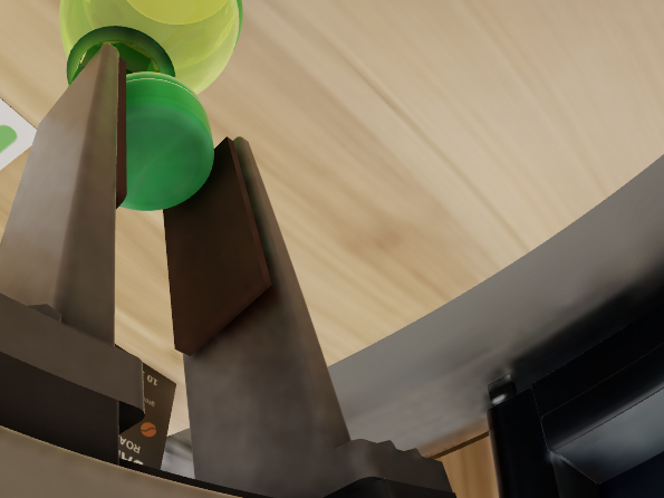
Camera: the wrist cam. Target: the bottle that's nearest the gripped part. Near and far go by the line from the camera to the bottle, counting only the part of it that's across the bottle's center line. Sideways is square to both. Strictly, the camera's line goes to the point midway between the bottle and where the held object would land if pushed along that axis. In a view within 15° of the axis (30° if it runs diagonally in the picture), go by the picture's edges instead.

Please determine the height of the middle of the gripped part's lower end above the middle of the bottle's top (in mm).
15.8 mm
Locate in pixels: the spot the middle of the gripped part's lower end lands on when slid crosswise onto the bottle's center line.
(93, 133)
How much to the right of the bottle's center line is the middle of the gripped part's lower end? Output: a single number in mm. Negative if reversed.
+11.0
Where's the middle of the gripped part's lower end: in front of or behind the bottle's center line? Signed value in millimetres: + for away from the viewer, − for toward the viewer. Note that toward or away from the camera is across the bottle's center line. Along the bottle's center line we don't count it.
-7.9
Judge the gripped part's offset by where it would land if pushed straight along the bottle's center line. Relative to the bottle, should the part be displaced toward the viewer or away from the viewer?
Away from the viewer
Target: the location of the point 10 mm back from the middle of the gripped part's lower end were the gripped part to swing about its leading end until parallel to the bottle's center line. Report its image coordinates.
(137, 149)
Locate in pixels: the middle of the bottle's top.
(108, 101)
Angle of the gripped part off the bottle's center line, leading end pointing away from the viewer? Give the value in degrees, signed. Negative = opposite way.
+5
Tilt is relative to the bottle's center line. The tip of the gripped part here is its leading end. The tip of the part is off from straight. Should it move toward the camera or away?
toward
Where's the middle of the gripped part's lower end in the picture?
(145, 126)
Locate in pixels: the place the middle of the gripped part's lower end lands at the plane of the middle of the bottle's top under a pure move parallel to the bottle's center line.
(156, 93)
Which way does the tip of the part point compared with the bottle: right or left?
Left
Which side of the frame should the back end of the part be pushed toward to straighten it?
Left
